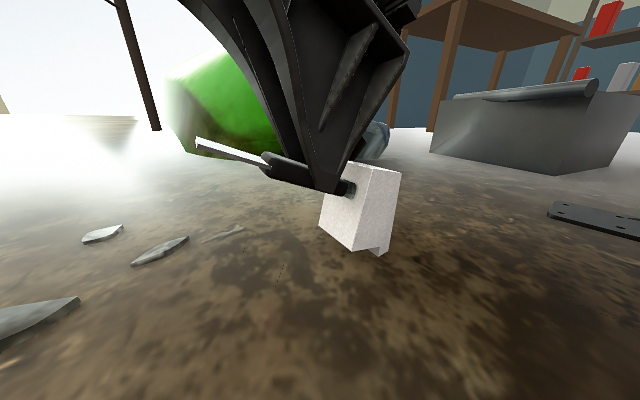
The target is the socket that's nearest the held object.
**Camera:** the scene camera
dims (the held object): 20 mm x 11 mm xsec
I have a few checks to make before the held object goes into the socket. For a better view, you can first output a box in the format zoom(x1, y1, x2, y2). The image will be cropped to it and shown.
zoom(200, 100, 380, 280)
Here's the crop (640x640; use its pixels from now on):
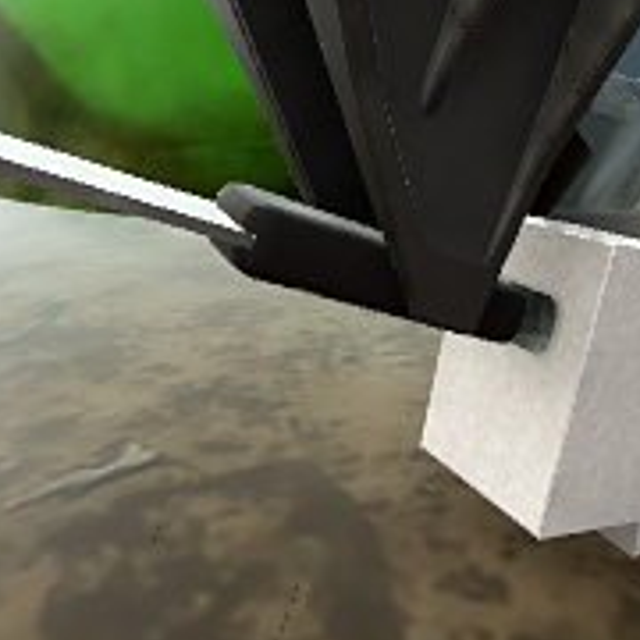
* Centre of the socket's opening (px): (518, 315)
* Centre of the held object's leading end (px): (499, 307)
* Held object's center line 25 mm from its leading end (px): (395, 275)
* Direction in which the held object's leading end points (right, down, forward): [0.78, 0.18, 0.60]
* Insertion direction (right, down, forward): [0.82, 0.02, 0.57]
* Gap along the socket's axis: 8 mm
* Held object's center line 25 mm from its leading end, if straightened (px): (389, 299)
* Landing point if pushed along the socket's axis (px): (528, 309)
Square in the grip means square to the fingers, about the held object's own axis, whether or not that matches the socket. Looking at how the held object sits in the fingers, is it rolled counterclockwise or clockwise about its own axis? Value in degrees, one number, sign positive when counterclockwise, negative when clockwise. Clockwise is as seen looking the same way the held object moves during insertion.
-10
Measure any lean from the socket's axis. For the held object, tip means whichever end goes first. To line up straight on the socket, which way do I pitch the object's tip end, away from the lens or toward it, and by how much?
Toward the lens, 2°
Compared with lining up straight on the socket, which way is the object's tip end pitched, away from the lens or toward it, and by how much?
Away from the lens, 2°
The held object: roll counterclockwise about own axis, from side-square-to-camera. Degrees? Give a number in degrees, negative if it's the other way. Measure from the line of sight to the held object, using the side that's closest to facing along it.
-9
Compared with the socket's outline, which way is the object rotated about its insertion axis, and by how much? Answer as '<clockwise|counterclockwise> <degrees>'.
clockwise 5
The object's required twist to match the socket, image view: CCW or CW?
CCW
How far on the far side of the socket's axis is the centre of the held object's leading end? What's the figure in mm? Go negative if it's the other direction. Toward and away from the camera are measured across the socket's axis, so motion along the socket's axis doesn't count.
-3
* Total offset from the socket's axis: 3 mm
